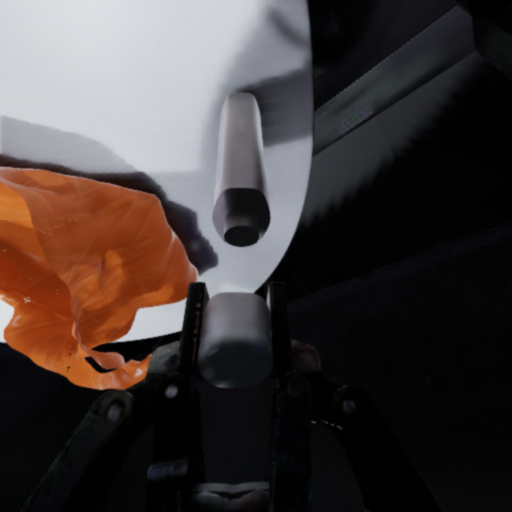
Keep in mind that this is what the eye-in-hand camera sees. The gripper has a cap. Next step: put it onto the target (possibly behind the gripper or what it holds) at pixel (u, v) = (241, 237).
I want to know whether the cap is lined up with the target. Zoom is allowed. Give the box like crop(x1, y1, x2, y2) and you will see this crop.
crop(130, 160, 330, 360)
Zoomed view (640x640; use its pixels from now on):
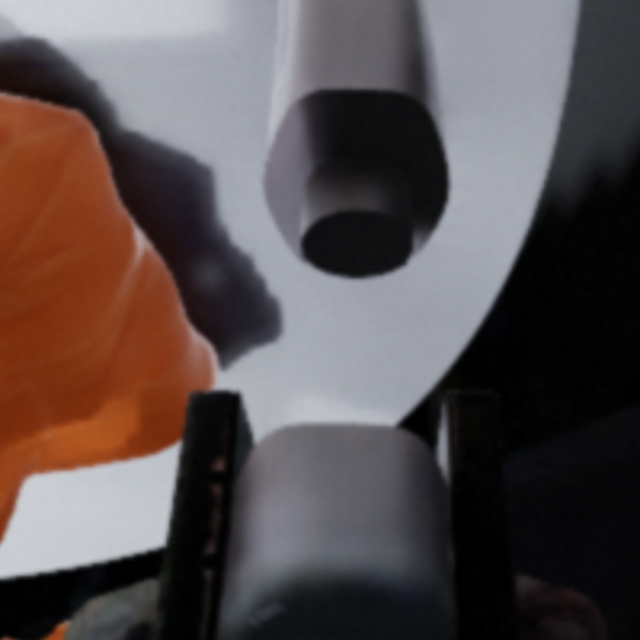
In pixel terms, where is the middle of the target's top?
(357, 247)
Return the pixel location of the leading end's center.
(342, 519)
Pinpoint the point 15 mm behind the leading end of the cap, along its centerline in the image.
(339, 621)
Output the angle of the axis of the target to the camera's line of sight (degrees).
51°
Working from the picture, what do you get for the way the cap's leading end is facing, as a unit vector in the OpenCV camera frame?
[-0.02, -0.71, 0.70]
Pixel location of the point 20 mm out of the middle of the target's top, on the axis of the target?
(357, 352)
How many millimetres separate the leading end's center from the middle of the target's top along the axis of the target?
42.3 mm
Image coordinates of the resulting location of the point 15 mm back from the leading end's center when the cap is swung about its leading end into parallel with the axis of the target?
(340, 628)
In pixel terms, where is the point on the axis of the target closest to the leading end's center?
(356, 495)
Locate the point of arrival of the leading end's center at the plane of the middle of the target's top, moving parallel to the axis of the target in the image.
(345, 278)
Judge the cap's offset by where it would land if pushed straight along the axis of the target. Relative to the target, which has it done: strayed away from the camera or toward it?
away
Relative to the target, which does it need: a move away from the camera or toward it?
toward
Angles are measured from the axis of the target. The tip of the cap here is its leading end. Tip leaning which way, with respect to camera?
Away from the camera.
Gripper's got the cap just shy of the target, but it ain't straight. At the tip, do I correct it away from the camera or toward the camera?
Toward
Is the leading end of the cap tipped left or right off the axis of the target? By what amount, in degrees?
right, 1°
